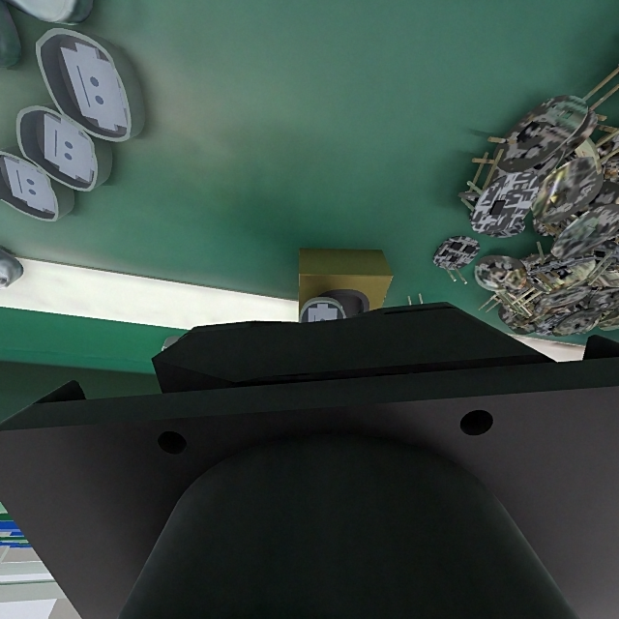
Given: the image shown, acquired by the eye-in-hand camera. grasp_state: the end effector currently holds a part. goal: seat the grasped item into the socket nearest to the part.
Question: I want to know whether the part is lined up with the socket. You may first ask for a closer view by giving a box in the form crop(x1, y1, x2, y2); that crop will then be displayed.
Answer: crop(230, 270, 380, 420)
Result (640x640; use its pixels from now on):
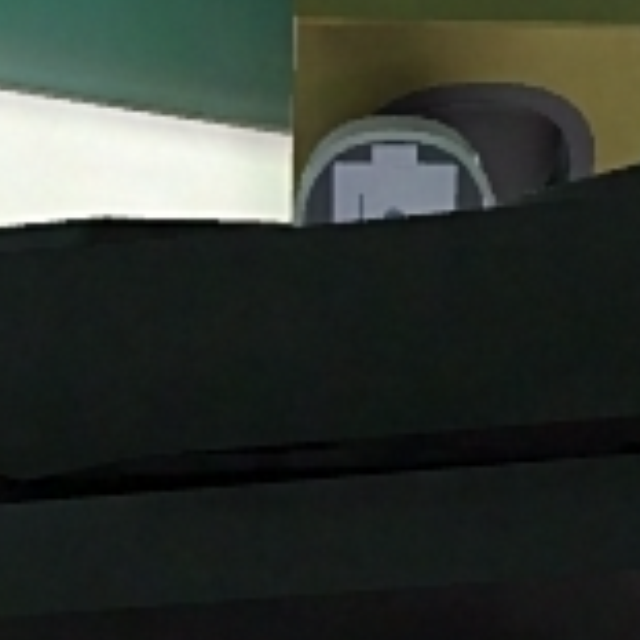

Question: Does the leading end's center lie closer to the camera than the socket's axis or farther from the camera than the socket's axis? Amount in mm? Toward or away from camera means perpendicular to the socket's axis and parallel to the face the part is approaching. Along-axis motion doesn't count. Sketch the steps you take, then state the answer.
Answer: Leading end at (393, 221), socket at (466, 187)
Gap along the axis ≈ 9.7 mm
Pushed straight in, it lands at (389, 169)
Its miss has a component of 27.8 px closer to the camera
Scale that way ≈ 4.84 px/mm
Offset = 27.8 / 4.84 = 5.7 mm
=> Closer, 5.7 mm

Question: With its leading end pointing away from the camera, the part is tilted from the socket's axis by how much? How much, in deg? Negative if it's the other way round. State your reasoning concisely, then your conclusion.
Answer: If it were straight, the part would be seen about 49° from end-on
It's seen about 17° from end-on
Its rear end leans 49 - 17 = 32° closer to the camera, so its leading end points farther from the camera
=> 32

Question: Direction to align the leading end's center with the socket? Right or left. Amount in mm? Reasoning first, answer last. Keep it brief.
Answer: Leading end at (393, 221), socket at (466, 187)
Gap along the axis ≈ 9.7 mm
Pushed straight in, it lands at (389, 169)
Its miss has a component of 74.9 px left
Scale that way ≈ 7.11 px/mm
Offset = 74.9 / 7.11 = 10.5 mm
=> Right, 10.5 mm

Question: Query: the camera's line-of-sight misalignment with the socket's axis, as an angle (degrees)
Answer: 48°

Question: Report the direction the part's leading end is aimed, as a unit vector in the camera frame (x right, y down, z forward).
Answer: [0.04, -0.25, 0.97]

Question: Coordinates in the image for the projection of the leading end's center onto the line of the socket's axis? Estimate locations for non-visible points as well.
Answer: (474, 240)
